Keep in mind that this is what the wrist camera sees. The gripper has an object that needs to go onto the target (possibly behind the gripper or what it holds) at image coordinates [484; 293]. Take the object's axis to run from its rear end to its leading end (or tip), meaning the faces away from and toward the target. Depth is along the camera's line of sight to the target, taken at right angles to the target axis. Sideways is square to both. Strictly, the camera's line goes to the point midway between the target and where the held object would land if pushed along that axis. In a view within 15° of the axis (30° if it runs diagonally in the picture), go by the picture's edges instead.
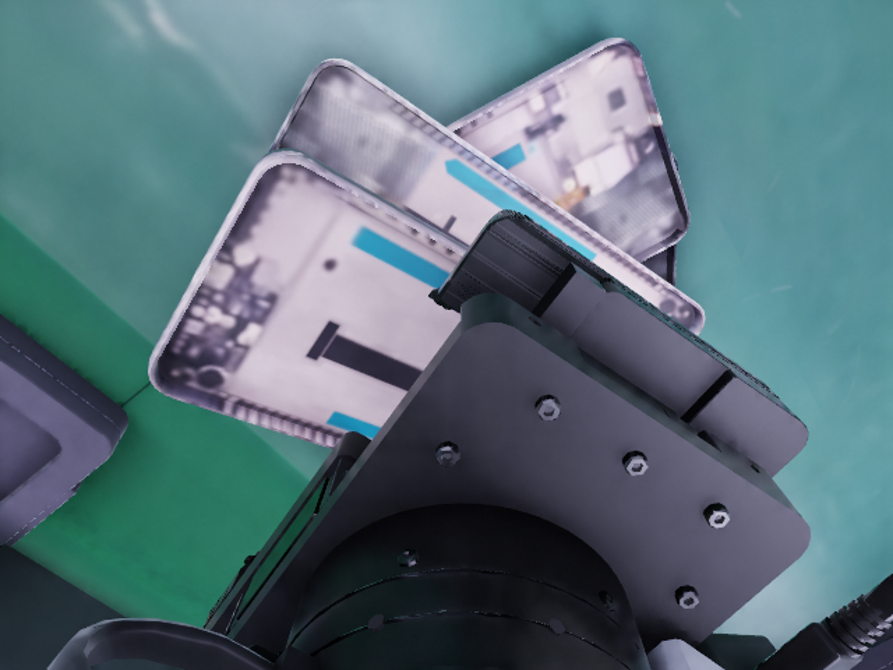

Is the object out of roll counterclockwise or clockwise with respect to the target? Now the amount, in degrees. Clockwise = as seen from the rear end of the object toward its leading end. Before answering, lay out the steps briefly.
Across its leading end, its midline runs from (390, 453) to (525, 279)
Matched to the target, that would run from (390, 454) to (525, 279)
So it's rolled about 0°
So: 0 degrees
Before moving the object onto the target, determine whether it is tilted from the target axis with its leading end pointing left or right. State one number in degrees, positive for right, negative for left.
-1
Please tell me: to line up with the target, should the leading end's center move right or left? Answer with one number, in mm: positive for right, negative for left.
21.5
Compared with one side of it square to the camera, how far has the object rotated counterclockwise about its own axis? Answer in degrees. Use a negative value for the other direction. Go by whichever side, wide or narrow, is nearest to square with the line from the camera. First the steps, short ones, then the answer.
Across its leading end, its midline runs from (390, 453) to (525, 279)
Square to the camera, that would run from (346, 421) to (560, 323)
So it's rolled about 34° counterclockwise
So: 34
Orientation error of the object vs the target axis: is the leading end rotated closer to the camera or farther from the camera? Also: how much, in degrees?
Closer, 11 degrees
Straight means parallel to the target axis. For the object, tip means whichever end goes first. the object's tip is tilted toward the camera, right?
yes
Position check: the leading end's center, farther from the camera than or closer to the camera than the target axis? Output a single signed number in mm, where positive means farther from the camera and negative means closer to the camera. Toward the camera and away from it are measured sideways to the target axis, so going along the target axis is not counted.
9.9
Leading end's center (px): (453, 372)
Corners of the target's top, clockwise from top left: (325, 43), (716, 315), (594, 465), (204, 267)
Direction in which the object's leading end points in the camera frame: [-0.26, -0.54, 0.80]
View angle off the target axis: 24 degrees
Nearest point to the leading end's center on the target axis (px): (500, 317)
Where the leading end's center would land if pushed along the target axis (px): (442, 344)
